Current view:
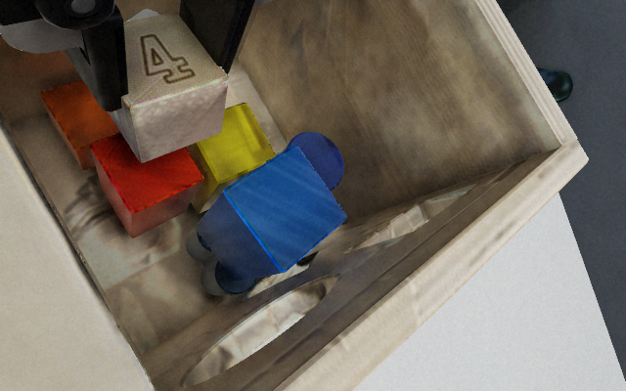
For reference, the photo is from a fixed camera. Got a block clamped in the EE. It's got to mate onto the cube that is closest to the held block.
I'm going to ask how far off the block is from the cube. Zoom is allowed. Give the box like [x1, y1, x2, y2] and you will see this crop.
[60, 20, 290, 250]
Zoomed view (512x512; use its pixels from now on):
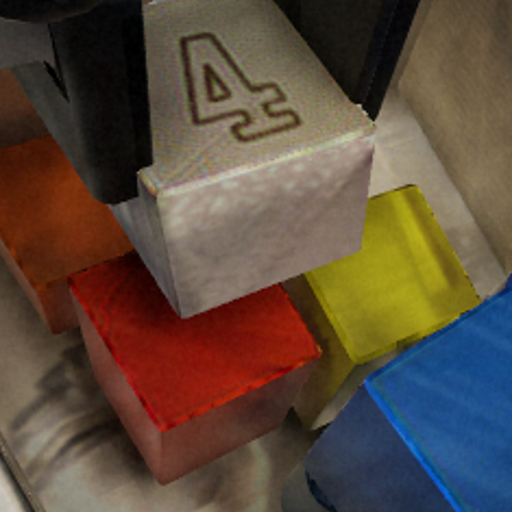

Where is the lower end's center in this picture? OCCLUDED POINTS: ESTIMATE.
(229, 214)

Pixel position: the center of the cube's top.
(201, 316)

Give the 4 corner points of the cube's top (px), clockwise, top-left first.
(61, 274), (239, 210), (326, 353), (159, 434)

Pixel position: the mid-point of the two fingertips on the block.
(208, 97)

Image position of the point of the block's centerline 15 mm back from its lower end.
(223, 146)

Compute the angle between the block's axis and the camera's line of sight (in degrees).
38

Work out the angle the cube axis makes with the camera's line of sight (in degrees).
20

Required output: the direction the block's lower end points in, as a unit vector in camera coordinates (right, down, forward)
[-0.29, 0.45, 0.84]

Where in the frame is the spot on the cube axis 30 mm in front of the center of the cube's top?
(209, 239)

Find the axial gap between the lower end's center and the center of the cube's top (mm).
12.2

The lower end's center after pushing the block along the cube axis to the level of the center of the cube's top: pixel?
(224, 246)

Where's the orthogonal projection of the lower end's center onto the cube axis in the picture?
(204, 288)

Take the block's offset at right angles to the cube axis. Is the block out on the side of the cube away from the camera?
Yes

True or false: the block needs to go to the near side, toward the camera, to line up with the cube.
True

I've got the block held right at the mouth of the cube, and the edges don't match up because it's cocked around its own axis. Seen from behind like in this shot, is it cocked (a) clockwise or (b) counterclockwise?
a

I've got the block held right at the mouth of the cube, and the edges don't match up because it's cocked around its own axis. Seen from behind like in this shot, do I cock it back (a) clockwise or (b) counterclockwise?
b

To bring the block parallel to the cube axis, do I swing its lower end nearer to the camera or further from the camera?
further

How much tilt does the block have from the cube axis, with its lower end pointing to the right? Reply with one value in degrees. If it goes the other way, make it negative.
8

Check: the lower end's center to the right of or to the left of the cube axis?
right

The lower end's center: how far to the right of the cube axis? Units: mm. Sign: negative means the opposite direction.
2.1

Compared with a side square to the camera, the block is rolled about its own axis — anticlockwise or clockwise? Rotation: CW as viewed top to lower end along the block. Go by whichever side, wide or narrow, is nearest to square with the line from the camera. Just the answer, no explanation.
anticlockwise
